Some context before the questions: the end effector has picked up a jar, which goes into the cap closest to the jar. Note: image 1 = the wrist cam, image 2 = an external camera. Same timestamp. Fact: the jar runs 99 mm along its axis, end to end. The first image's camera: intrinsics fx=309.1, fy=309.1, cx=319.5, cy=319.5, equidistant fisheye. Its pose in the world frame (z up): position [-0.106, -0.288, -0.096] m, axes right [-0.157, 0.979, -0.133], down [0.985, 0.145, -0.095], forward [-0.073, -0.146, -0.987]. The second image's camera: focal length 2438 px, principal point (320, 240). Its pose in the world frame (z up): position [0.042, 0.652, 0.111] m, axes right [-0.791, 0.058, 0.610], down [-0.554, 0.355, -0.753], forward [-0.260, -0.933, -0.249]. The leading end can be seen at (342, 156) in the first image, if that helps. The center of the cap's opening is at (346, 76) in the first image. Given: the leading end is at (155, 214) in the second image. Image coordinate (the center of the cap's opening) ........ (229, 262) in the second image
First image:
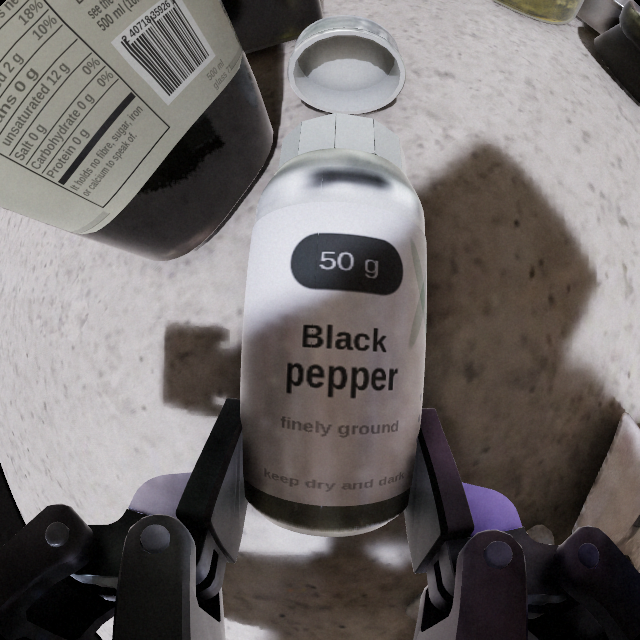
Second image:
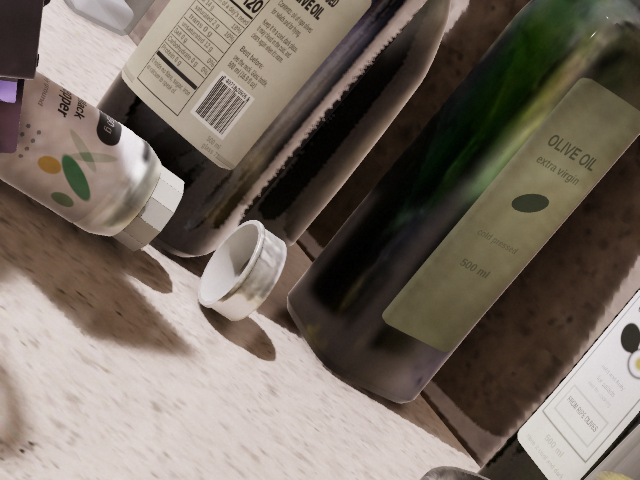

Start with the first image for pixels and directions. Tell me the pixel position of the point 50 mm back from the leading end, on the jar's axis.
(336, 322)
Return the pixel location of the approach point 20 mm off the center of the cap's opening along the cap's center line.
(347, 110)
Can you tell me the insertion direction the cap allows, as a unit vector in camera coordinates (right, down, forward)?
[0.03, -0.99, 0.14]
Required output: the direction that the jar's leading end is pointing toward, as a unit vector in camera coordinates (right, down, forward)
[0.06, -0.99, 0.14]
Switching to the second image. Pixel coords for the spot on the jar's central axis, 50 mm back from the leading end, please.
(61, 146)
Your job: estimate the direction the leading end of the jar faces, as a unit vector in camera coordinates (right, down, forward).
[0.75, 0.55, 0.37]
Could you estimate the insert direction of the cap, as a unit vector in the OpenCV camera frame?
[0.74, 0.54, 0.40]
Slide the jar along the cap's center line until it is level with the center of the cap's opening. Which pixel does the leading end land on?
(226, 263)
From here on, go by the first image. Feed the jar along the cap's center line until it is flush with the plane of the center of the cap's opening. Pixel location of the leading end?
(341, 80)
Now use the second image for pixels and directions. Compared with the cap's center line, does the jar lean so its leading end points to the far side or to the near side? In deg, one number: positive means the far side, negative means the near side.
-1.3
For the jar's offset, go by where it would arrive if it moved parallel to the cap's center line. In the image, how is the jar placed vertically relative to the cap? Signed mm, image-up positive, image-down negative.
-1 mm
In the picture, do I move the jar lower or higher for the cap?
Move it higher in the picture.
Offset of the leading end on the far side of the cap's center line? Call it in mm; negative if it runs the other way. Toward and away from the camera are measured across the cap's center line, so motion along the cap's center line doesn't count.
2
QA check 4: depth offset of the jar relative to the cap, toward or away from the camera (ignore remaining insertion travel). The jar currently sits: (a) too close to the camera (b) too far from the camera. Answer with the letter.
b
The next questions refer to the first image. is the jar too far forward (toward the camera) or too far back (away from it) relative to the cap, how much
too far back, 2 mm
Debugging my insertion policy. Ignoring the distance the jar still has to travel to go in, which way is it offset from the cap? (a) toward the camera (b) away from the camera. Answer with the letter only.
b
